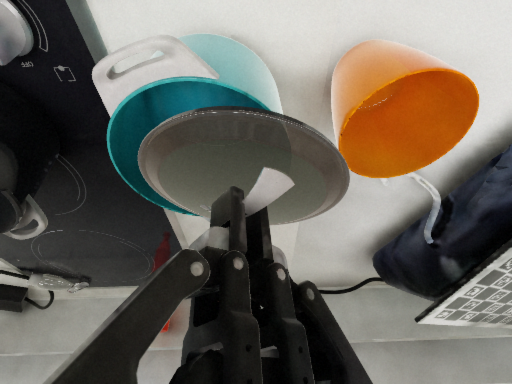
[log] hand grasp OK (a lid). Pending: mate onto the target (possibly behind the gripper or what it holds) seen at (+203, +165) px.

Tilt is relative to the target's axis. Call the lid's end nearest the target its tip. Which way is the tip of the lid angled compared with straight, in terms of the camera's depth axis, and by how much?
Toward the camera, 13.1°

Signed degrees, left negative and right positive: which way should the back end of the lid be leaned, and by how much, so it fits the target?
+4.7°

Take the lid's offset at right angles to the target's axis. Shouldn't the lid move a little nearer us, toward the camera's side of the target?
No

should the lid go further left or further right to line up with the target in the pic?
further left

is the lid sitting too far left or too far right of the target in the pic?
too far right

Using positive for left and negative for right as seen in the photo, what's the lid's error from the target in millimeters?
-25.1 mm
